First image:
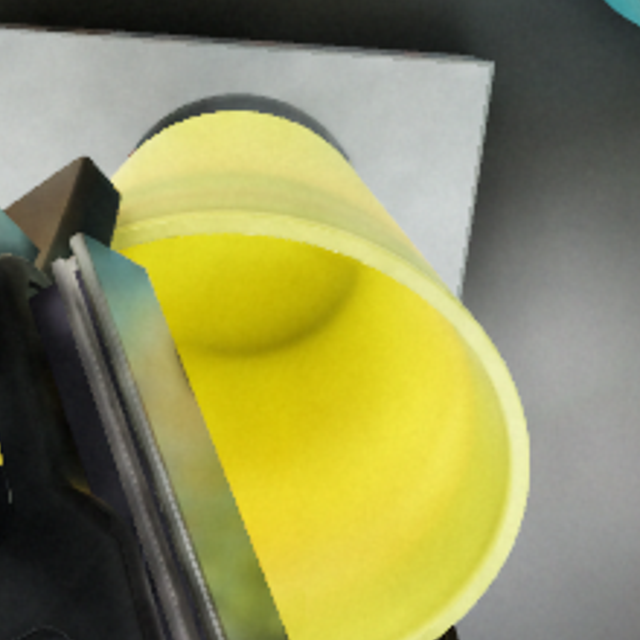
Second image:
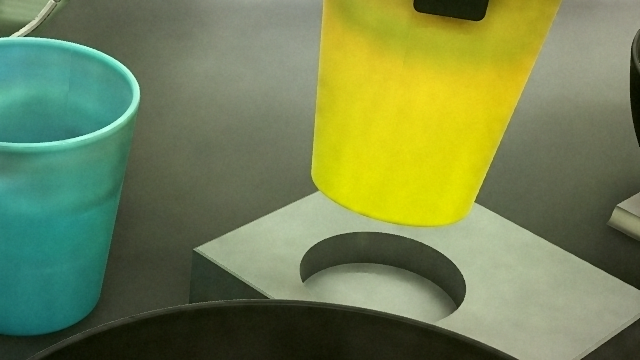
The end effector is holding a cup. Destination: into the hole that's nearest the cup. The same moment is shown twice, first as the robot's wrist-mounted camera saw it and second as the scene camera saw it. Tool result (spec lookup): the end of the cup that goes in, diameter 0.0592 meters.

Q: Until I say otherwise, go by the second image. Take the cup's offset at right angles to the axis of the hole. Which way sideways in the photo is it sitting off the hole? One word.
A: left
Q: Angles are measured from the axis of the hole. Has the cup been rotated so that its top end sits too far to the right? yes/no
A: yes
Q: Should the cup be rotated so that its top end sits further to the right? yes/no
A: no
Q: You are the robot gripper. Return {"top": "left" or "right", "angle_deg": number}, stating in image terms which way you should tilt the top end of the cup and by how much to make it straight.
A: {"top": "left", "angle_deg": 4.5}
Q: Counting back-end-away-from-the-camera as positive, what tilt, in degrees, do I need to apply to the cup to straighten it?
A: -8.7 degrees
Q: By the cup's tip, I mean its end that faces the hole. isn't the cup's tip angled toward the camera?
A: yes
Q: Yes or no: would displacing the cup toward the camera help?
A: No
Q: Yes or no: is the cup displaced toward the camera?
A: Yes
